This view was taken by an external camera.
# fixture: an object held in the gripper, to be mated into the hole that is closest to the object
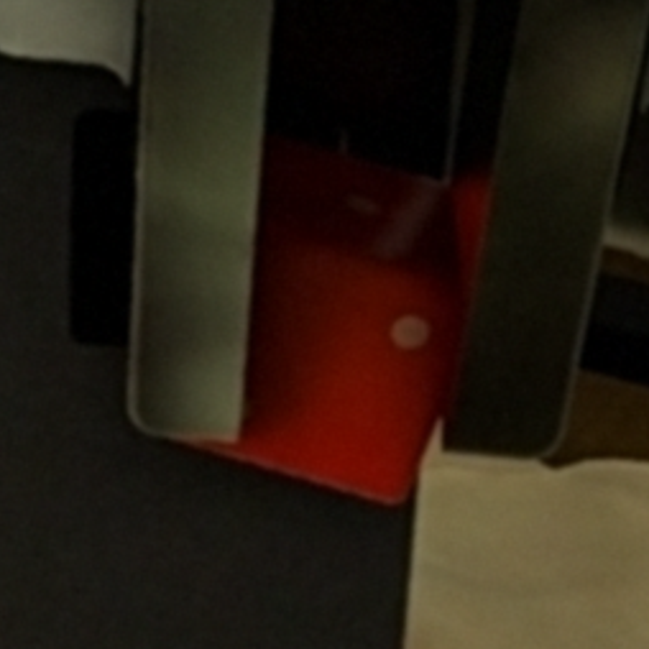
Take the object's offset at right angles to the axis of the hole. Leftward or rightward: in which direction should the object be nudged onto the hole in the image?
Leftward

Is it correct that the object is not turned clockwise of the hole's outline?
No

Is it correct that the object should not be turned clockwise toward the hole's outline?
Yes

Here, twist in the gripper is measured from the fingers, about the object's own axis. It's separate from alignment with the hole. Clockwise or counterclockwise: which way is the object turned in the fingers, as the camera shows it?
clockwise
